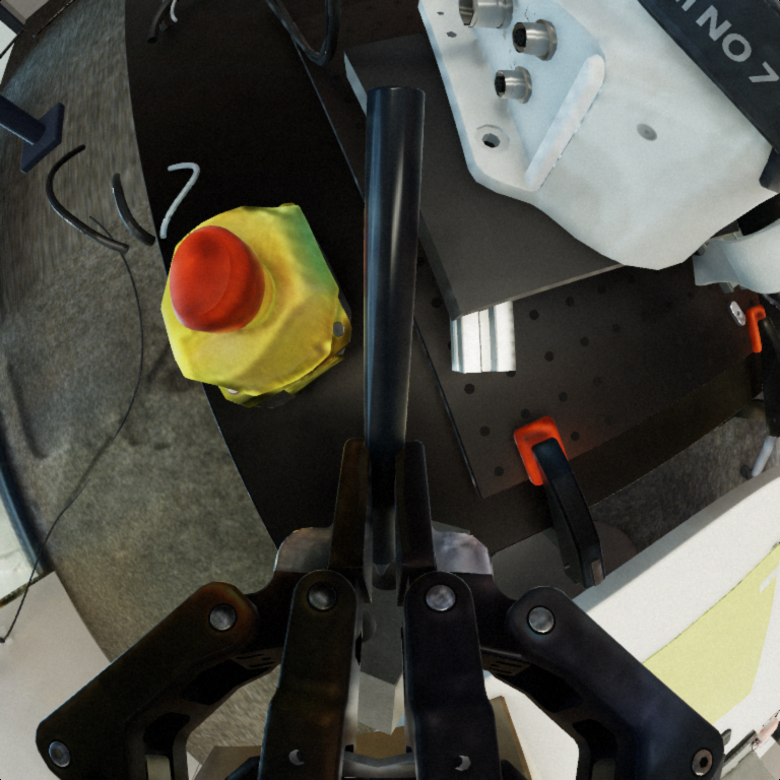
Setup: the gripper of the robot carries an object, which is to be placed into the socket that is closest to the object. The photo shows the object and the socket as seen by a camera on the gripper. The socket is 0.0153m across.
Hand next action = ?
Tilt the object's tail end 12° away from the camera, pivoting on its leading end. Move the object 2.4 mm right. Then push it straight in.
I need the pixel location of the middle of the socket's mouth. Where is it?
(387, 575)
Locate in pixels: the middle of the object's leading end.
(380, 573)
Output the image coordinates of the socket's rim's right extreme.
(407, 575)
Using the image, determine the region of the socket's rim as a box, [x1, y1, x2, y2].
[367, 561, 407, 590]
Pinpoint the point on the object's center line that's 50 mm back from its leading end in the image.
(383, 485)
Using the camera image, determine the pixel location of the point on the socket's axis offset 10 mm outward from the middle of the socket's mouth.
(387, 557)
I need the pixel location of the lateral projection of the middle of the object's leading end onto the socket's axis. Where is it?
(387, 570)
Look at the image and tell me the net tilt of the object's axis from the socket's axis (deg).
12°
